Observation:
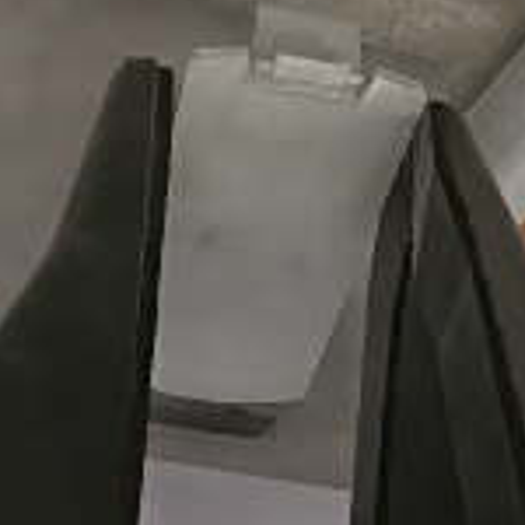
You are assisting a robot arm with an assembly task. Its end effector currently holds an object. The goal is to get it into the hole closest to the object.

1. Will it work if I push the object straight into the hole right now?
Not yet. Swing the object's back end 7° right and 9° down in the image, pivoting on its leading end. Move the object 1.6 mm up in the image. Then slide it straight in.
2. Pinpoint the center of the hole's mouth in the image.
(185, 413)
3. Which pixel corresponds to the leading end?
(207, 391)
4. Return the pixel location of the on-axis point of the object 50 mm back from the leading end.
(287, 139)
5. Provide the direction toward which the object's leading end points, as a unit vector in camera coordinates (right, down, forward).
[-0.20, 0.74, 0.64]
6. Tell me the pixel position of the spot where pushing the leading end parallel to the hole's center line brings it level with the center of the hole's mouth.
(181, 424)
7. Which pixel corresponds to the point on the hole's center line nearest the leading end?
(211, 380)
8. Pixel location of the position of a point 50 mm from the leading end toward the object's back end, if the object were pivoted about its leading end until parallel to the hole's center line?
(349, 209)
